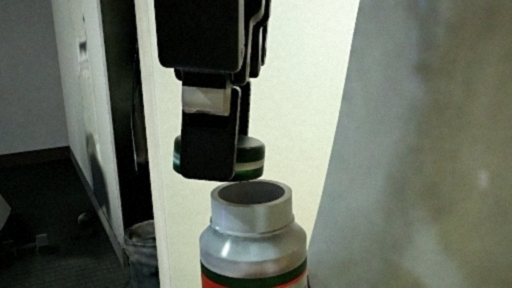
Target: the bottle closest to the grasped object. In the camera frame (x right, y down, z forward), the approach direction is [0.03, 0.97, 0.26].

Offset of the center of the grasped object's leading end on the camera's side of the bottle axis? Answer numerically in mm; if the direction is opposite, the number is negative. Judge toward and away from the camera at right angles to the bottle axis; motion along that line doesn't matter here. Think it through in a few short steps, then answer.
Bottom at (218, 170), bottle at (251, 192)
Gap along the axis ≈ 13.5 mm
Pushed straight on, it lands at (219, 199)
Its miss has a component of 5.7 px toward the camera
Scale that way ≈ 0.78 px/mm
Offset = 5.7 / 0.78 = 7.3 mm
Final answer: 7.3
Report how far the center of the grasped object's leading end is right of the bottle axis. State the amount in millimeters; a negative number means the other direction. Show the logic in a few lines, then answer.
Bottom at (218, 170), bottle at (251, 192)
Gap along the axis ≈ 13.5 mm
Pushed straight on, it lands at (219, 199)
Its miss has a component of 31.8 px left
Scale that way ≈ 2.21 px/mm
Offset = 31.8 / 2.21 = 14.4 mm
Final answer: -14.4
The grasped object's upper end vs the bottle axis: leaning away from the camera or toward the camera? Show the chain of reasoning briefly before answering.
Bottom at (218, 170)
10 mm back along its center line: (219, 148)
If it were straight, that would be at (217, 148)
The difference has a component of 0.4 px away from the camera
At about 0.61 px/mm, that's 0.4 / 0.61 = 0.7 mm
Its upper end leans asin(0.7 / 10) = 4° that way, so its bottom points toward the camera
Final answer: Away
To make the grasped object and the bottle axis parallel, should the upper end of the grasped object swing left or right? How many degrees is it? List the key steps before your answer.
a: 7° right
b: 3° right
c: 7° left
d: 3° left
Bottom at (218, 170)
10 mm back along its center line: (219, 148)
If it were straight, that would be at (217, 148)
The difference has a component of 2.7 px right
At about 2.31 px/mm, that's 2.7 / 2.31 = 1.2 mm
Its upper end leans asin(1.2 / 10) = 7° that way, so its bottom points left
Final answer: c
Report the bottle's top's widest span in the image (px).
82 px
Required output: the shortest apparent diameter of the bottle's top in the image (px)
28 px
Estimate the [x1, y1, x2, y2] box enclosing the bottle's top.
[210, 178, 292, 207]
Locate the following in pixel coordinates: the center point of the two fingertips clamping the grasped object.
(215, 169)
